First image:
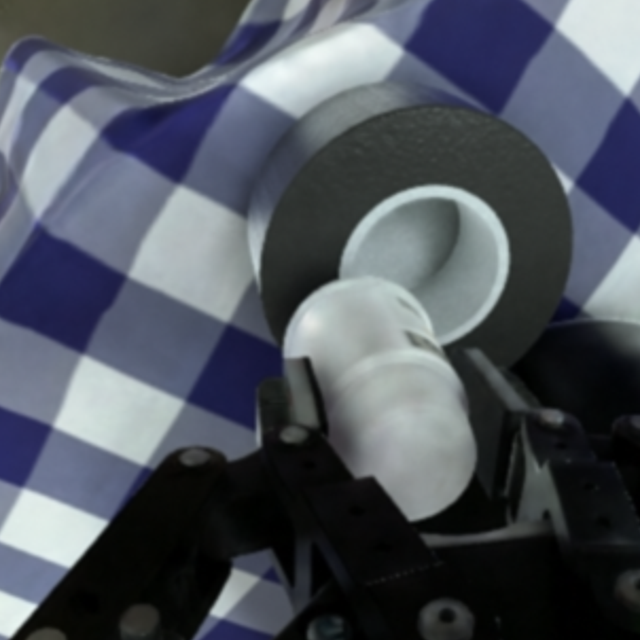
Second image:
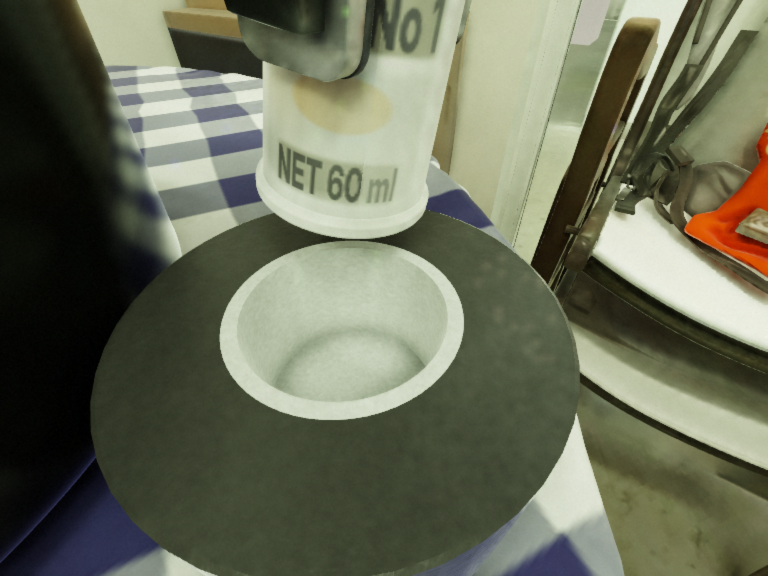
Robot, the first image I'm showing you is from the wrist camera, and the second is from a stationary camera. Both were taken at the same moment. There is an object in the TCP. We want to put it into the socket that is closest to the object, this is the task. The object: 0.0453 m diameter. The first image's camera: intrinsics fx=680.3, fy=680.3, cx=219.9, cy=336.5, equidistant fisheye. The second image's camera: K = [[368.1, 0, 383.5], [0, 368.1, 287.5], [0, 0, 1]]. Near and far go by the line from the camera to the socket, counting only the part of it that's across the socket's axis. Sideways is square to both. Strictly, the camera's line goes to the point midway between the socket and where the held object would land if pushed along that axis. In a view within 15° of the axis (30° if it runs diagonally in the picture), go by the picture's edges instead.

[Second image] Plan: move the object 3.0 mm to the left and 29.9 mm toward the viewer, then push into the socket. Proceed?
Not yet. Swing the object's rear end 10° to the left and 4° away from the viewer, pivoting on its leading end. Then make that move, and slide it straight in.

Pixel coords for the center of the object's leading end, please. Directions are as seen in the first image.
[358, 348]

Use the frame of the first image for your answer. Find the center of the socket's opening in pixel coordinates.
[427, 272]

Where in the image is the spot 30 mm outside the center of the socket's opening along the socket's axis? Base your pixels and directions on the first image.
[459, 317]

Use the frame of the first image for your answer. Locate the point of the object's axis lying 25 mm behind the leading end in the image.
[374, 382]

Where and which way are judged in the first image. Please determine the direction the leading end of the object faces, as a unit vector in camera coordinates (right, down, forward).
[0.02, -0.34, 0.94]

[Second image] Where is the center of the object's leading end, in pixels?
[344, 188]

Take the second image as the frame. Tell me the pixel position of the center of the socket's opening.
[344, 309]

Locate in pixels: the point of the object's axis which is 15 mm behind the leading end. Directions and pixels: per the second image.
[350, 133]

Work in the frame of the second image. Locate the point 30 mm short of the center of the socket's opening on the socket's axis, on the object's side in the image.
[331, 196]

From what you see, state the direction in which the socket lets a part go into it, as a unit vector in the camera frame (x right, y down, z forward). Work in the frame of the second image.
[0.00, 0.74, 0.67]

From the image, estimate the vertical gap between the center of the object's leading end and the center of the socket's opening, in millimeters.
16.2 mm

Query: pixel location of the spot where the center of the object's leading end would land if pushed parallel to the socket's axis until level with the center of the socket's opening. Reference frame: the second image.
[348, 237]

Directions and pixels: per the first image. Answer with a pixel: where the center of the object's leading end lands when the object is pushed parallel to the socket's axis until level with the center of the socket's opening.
[347, 322]

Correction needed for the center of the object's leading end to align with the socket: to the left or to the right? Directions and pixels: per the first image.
right

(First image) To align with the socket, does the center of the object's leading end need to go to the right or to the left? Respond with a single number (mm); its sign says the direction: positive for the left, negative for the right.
-30.0

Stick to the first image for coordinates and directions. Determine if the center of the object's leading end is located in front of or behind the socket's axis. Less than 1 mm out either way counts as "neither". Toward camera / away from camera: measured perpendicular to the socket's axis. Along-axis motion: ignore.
behind

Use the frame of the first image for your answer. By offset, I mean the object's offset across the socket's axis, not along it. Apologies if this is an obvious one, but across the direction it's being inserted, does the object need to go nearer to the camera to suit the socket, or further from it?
nearer
